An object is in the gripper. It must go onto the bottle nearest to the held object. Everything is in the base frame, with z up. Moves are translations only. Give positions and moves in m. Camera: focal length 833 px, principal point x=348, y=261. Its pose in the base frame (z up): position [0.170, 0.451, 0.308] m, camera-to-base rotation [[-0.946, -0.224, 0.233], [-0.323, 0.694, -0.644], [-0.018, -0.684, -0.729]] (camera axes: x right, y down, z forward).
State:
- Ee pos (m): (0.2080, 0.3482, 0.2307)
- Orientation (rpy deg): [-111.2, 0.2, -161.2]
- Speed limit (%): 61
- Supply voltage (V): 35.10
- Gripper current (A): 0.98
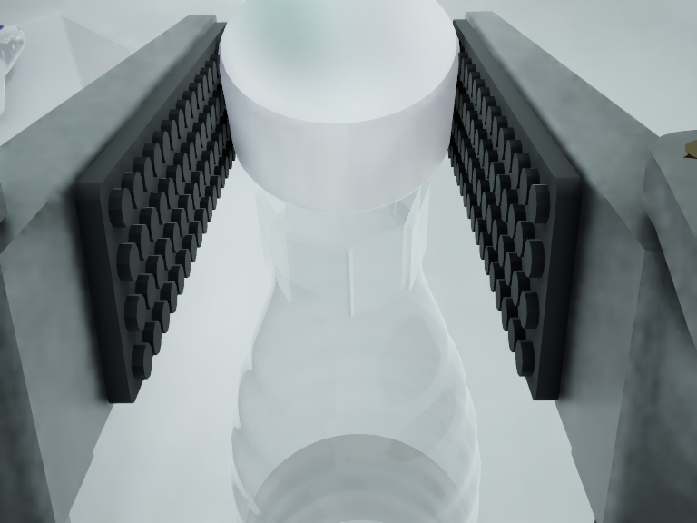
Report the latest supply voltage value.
35.10 V
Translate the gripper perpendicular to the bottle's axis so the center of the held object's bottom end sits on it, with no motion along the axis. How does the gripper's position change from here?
(-0.0008, 0.0026, 0.0000)
